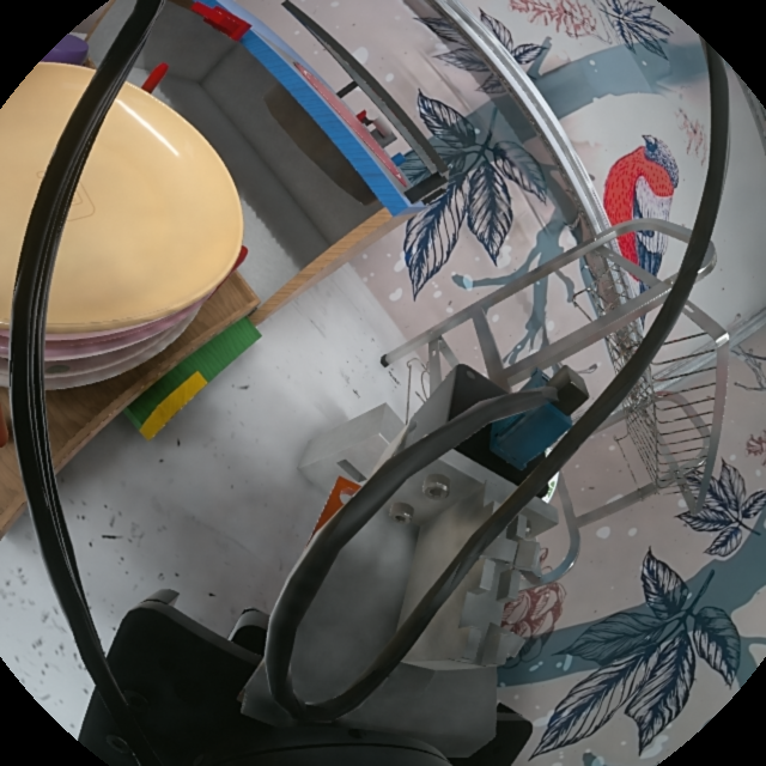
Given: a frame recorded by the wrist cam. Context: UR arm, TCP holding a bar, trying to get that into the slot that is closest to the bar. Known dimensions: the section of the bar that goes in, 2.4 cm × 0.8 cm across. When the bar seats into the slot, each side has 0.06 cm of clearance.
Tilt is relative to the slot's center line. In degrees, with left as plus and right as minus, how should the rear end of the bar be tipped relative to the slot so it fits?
-6.6°

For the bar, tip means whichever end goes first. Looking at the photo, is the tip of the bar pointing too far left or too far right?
It's pointing too far right.

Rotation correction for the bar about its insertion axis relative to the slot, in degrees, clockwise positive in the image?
+31.2

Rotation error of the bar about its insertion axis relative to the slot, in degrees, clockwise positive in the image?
-31.2
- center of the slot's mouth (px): [352, 471]
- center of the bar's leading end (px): [353, 485]
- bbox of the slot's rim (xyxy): [335, 458, 367, 482]
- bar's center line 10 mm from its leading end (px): [348, 496]
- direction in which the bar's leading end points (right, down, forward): [0.24, -0.51, 0.83]
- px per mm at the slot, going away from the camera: 0.8
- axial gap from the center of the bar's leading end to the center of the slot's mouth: 11.6 mm
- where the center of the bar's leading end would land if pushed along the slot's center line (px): [356, 473]
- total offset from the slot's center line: 3.3 mm
